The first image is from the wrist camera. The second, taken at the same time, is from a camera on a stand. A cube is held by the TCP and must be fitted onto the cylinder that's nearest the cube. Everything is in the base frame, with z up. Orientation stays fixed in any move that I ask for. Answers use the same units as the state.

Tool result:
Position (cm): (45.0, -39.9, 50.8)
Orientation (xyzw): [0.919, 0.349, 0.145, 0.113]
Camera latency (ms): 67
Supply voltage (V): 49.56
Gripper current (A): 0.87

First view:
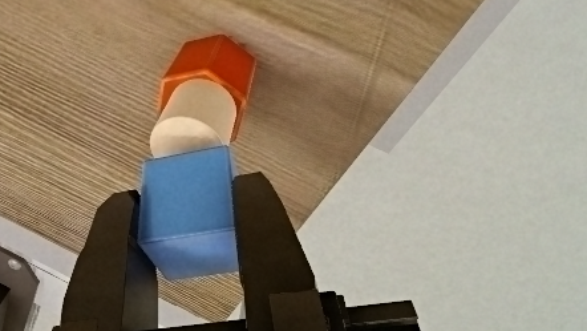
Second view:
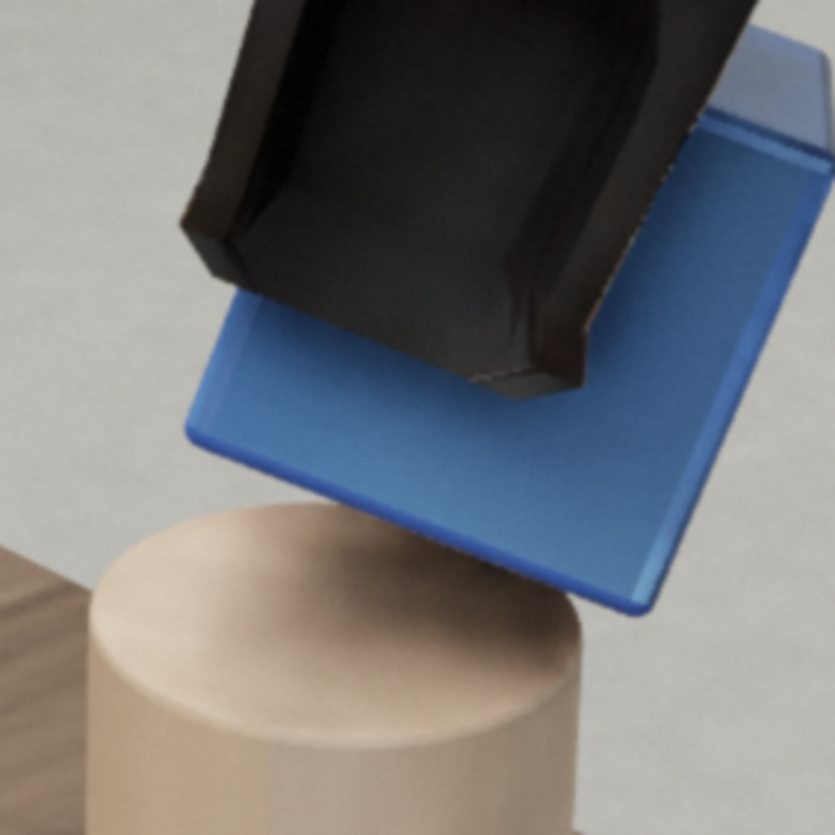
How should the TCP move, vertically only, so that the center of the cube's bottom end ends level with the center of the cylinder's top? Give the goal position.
(45.0, -39.9, 50.0)
